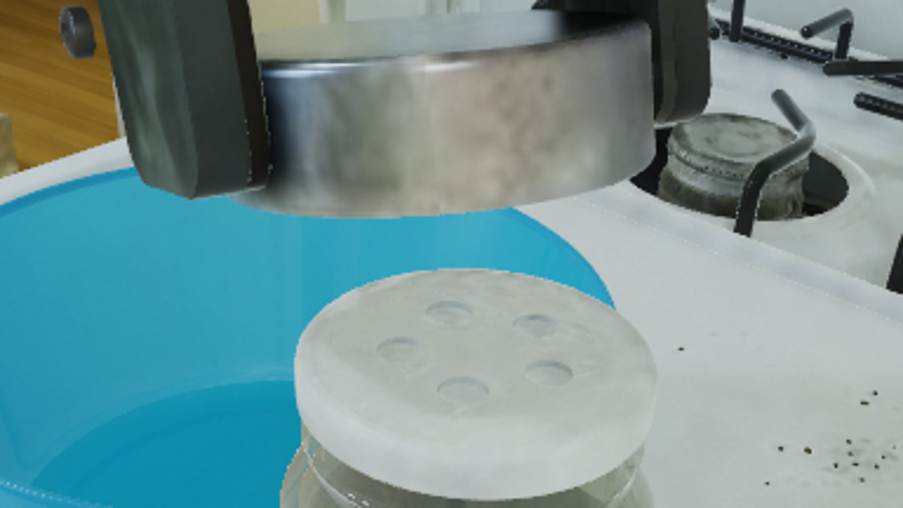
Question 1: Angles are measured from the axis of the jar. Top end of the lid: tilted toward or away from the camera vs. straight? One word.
away
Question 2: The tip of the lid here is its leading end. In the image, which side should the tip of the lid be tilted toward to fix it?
Left
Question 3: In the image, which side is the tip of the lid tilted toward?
Right
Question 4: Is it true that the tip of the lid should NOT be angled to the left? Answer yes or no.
no
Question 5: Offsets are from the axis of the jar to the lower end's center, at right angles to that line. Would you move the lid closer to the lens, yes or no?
Yes
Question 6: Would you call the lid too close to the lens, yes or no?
No
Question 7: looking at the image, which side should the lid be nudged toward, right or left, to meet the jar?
right
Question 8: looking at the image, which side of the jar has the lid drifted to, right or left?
left
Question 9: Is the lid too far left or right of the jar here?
left
